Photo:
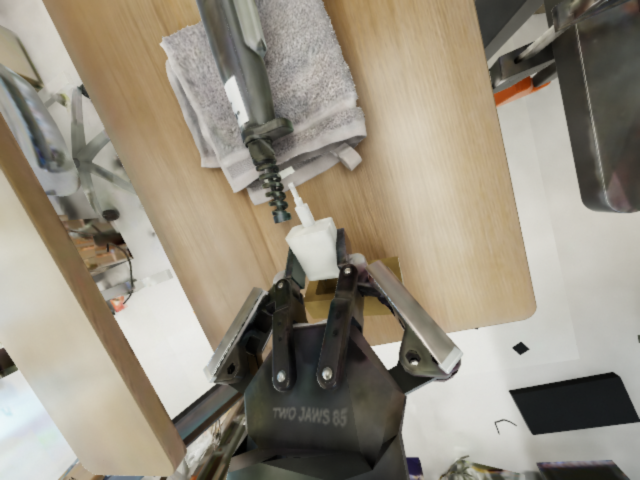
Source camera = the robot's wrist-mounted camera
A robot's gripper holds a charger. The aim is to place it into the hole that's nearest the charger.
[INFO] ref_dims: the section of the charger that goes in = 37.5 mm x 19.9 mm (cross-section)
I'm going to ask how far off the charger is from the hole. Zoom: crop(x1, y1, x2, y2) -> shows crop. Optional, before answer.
crop(210, 160, 410, 360)
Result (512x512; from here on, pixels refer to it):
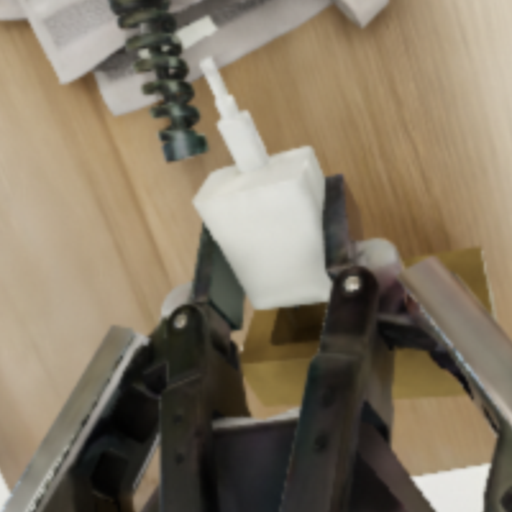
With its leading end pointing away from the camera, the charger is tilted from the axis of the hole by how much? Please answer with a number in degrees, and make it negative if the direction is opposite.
-2
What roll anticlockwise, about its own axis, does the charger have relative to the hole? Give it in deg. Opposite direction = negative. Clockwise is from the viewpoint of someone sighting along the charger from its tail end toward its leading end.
-1
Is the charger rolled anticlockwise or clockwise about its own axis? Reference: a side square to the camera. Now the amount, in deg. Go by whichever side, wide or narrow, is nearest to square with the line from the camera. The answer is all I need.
29° clockwise
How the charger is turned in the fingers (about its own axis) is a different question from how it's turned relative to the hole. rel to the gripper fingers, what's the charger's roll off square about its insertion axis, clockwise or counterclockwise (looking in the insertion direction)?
clockwise
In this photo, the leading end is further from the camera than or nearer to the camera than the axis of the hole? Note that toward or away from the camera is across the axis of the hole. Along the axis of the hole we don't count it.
nearer
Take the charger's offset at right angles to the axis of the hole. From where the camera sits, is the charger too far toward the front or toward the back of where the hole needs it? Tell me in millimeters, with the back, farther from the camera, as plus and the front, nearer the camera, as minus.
-2 mm
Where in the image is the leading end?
(314, 303)
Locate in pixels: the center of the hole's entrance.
(321, 317)
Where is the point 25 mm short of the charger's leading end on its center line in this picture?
(289, 250)
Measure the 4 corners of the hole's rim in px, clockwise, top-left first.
(279, 302), (374, 288), (371, 335), (268, 346)
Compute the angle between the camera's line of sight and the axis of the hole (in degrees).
47
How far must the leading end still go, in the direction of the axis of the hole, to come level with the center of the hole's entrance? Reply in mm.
10 mm
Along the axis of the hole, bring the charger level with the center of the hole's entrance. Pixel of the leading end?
(324, 321)
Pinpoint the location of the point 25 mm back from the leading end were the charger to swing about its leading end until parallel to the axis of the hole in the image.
(288, 252)
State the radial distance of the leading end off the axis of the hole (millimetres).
2
